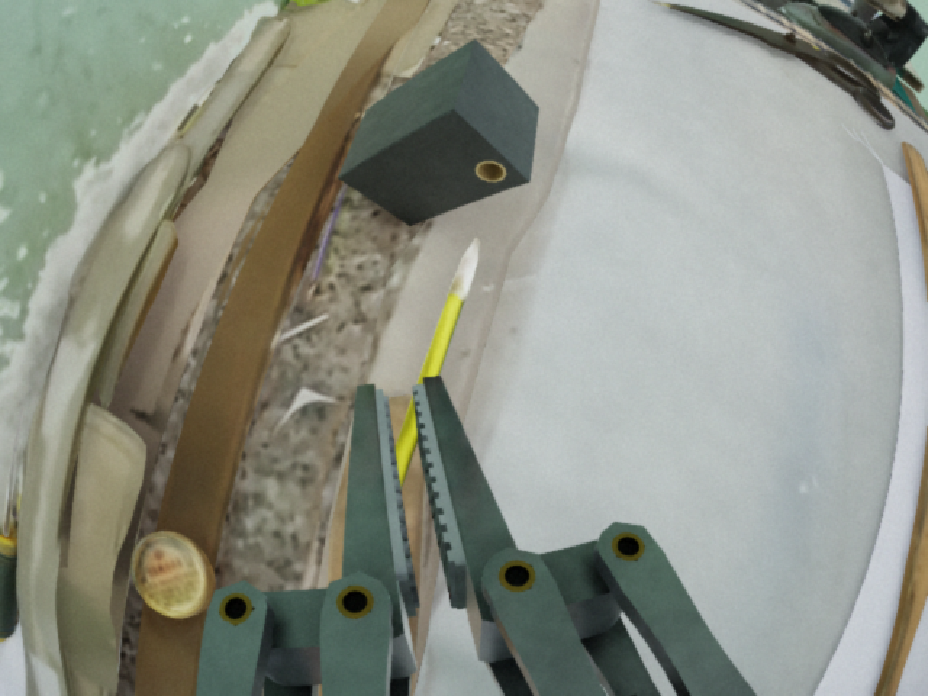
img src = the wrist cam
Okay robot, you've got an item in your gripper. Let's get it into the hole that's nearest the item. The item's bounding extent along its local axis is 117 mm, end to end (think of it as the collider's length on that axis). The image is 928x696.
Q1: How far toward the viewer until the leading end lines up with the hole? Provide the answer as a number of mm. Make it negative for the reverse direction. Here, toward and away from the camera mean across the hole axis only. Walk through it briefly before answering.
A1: Leading end at [477, 239], hole at [490, 171]
Gap along the axis ≈ 26.8 mm
Pushed straight in, it lands at [488, 179]
Its miss has a component of 8.3 px away from the viewer
Scale that way ≈ 1.71 px/mm
Offset = 8.3 / 1.71 = 4.9 mm
=> +4.9
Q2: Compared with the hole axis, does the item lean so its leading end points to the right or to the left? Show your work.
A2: Leading end at [477, 239]
50 mm back along its center line: [429, 375]
If it were straight, that would be at [450, 381]
The difference has a component of 21.2 px to the left
At about 3.33 px/mm, that's 21.2 / 3.33 = 6.4 mm
Its back end leans asin(6.4 / 50) = 7° that way, so its leading end points to the right
=> Right
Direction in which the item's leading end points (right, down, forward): [0.30, -0.90, 0.31]
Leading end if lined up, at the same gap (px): [479, 232]
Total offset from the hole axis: 4.9 mm
